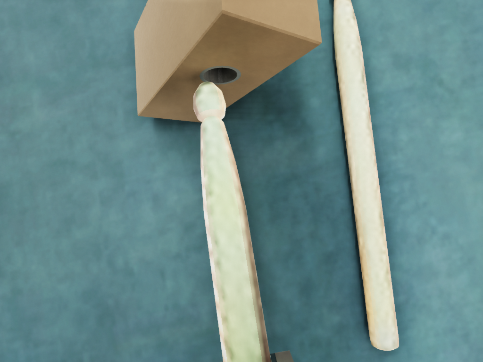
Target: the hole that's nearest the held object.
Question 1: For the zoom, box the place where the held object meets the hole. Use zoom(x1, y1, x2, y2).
zoom(120, 20, 290, 190)
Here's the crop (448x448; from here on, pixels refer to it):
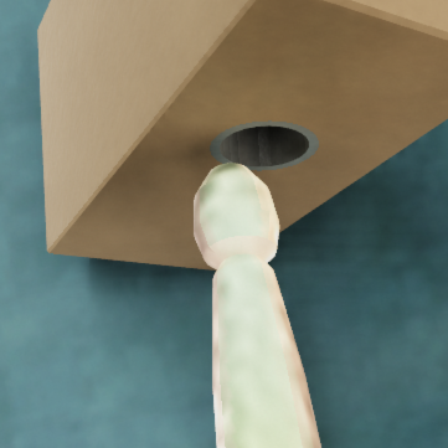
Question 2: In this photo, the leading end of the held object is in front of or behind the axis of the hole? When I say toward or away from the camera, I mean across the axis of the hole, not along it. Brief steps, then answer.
Leading end at [227, 166], hole at [264, 147]
Gap along the axis ≈ 4.5 mm
Pushed straight in, it lands at [225, 140]
Its miss has a component of 8.8 px toward the viewer
Scale that way ≈ 2.72 px/mm
Offset = 8.8 / 2.72 = 3.2 mm
Answer: In front
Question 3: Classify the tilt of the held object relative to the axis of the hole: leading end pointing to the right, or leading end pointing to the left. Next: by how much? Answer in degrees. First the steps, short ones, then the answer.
Leading end at [227, 166]
30 mm back along its center line: [252, 334]
If it were straight, that would be at [239, 345]
The difference has a component of 13.8 px to the right
At about 6.36 px/mm, that's 13.8 / 6.36 = 2.2 mm
Its back end leans asin(2.2 / 30) = 4° that way, so its leading end points to the left
Answer: Left, 4°
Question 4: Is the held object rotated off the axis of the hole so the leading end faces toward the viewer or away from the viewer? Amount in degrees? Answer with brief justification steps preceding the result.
If it were straight, the held object would be seen about 66° from end-on
It's seen about 56° from end-on
Its back end leans 66 - 56 = 10° toward the viewer, so its leading end points away from the viewer
Answer: Away, 10°
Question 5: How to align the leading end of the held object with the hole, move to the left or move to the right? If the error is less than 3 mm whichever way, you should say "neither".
Right
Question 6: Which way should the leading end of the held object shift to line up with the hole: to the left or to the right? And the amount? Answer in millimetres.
Right, 6.4 mm
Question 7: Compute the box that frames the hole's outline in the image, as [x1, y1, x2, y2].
[219, 125, 309, 166]
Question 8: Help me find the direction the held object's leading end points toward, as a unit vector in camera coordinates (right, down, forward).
[-0.16, -0.95, 0.27]
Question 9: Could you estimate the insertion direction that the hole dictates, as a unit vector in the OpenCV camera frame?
[-0.08, -0.99, 0.11]
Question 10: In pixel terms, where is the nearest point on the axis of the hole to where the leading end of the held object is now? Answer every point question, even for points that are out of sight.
[266, 173]
